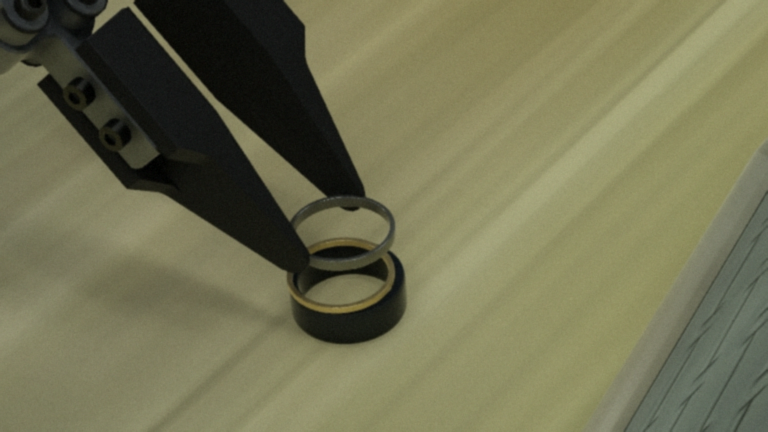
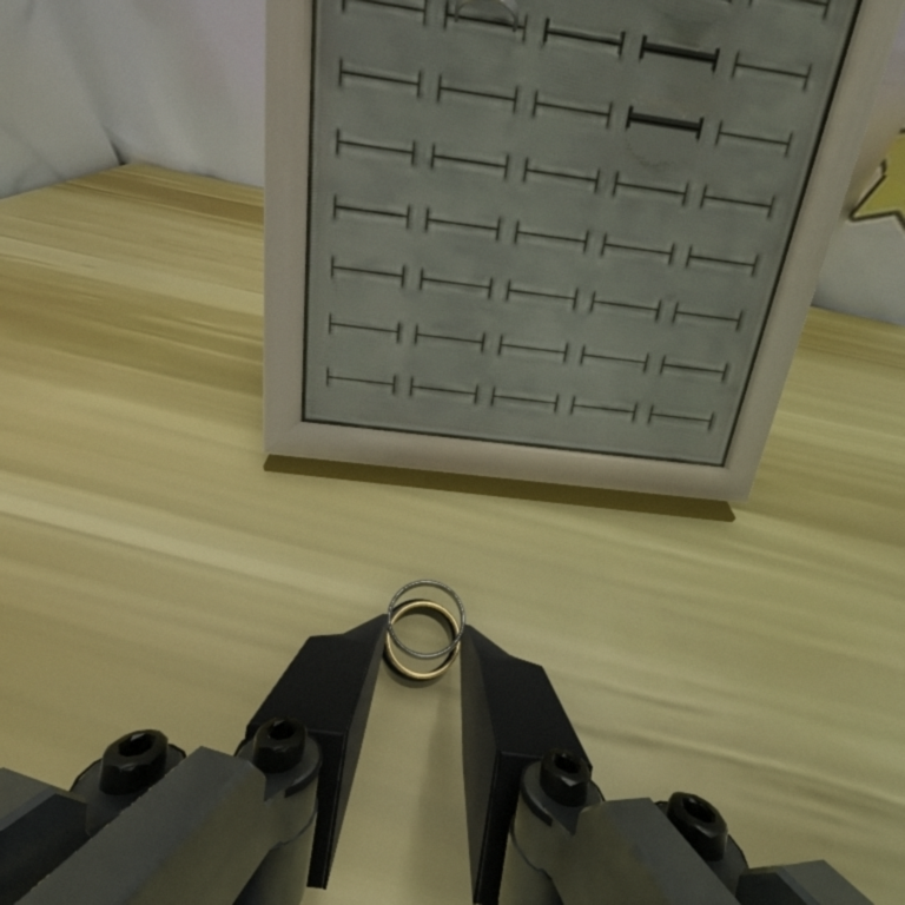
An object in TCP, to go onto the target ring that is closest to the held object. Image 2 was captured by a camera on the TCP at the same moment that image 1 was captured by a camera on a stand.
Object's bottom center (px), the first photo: [342, 236]
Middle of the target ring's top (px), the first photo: [340, 271]
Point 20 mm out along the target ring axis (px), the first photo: [332, 191]
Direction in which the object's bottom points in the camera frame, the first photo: [0.07, 0.79, 0.61]
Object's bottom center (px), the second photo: [425, 619]
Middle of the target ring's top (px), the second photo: [423, 636]
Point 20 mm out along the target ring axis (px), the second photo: [430, 605]
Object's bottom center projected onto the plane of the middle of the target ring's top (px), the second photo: [423, 632]
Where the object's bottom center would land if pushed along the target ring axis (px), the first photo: [345, 271]
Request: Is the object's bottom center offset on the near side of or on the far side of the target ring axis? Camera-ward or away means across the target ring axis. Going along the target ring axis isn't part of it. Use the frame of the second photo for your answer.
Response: Far side
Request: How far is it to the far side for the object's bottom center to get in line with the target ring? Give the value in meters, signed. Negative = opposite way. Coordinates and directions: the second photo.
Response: -0.0010
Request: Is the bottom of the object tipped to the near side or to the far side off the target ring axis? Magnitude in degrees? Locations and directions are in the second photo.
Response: 1 degree to the far side
